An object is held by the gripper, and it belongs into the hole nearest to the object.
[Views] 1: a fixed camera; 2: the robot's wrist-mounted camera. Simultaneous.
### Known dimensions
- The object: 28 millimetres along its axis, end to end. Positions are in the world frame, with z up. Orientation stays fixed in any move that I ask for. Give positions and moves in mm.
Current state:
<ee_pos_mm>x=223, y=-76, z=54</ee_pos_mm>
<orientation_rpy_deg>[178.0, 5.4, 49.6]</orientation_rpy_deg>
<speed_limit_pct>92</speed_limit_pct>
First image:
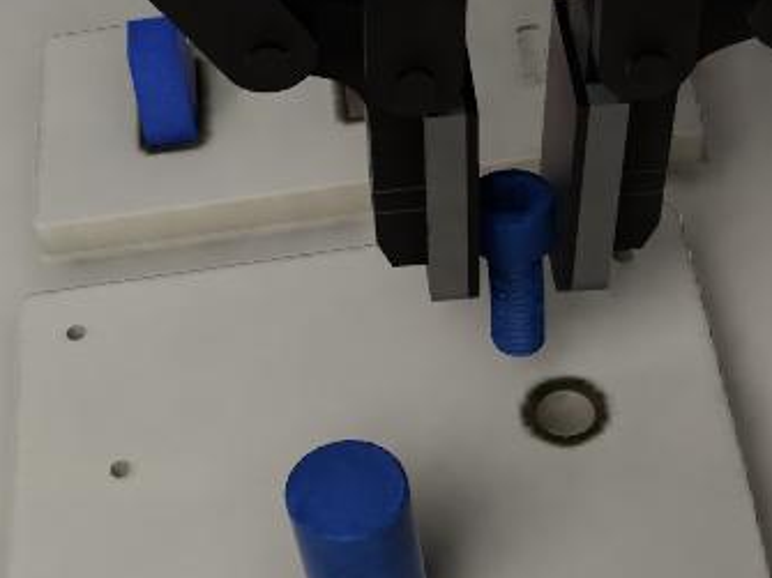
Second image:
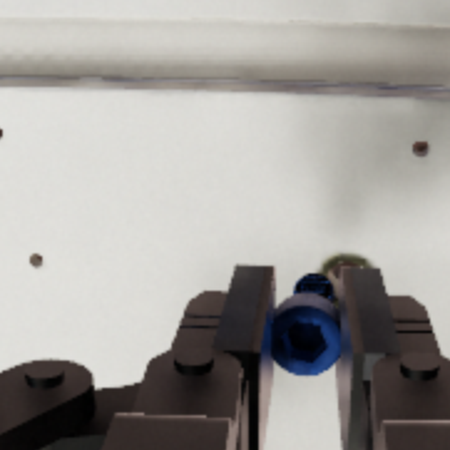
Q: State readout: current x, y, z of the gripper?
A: x=223, y=-76, z=54
